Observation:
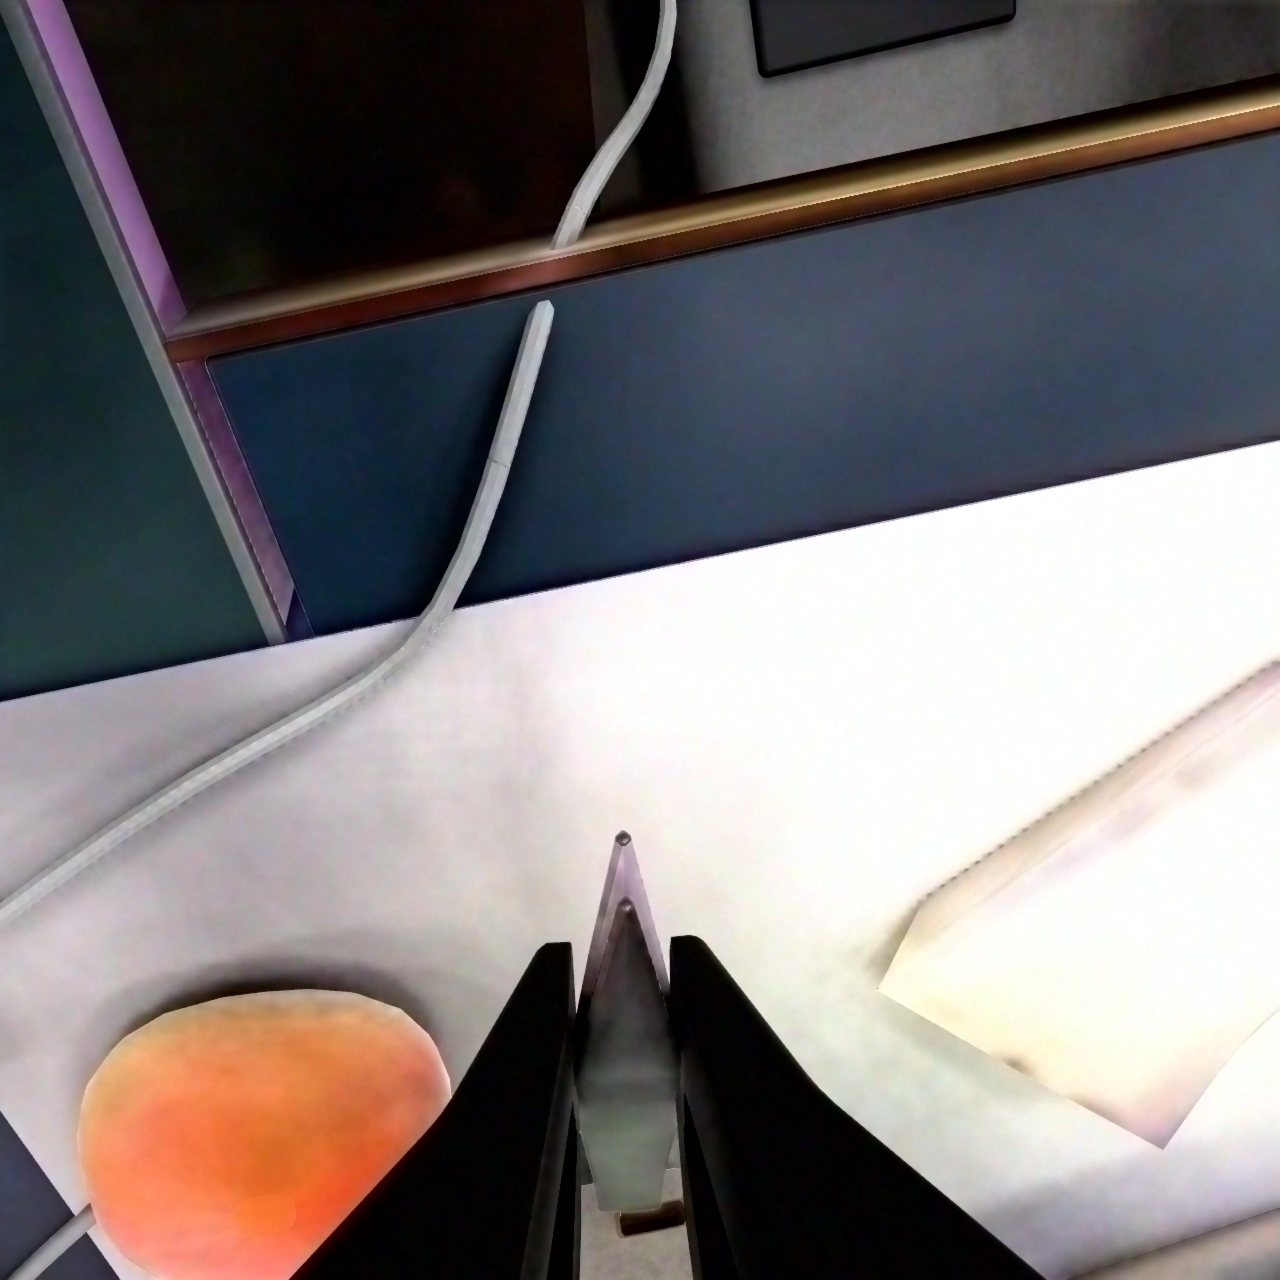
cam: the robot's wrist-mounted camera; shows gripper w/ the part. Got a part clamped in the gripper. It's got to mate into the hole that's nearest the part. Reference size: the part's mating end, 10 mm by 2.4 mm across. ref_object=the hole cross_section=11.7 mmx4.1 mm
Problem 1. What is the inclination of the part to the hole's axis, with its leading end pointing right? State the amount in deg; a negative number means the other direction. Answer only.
2
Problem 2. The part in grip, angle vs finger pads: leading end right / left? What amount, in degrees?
0°
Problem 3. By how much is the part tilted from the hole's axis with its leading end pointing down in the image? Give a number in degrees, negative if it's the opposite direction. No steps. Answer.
0
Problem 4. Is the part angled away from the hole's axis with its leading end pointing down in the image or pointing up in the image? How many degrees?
0°
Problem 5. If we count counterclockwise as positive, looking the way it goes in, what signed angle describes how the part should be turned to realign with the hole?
7°
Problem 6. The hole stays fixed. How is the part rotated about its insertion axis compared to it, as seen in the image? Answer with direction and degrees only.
clockwise 7 degrees
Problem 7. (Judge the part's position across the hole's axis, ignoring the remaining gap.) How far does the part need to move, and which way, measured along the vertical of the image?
1.9 mm toward the top
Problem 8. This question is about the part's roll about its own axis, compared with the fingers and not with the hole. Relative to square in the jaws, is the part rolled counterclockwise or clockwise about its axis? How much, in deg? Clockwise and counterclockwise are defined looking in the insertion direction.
1° clockwise
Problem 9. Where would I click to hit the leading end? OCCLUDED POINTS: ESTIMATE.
(629, 1204)
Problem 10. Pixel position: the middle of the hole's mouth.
(652, 1218)
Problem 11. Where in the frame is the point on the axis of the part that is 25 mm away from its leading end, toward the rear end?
(628, 1175)
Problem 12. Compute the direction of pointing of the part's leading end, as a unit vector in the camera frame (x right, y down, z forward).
[-0.01, 0.58, 0.81]
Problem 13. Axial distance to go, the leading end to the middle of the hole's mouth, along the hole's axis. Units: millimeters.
Hard to tell from nearly end-on: probably 18 to 41 mm. A side view would settle it.
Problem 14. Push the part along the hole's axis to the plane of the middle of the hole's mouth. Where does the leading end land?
(625, 1229)
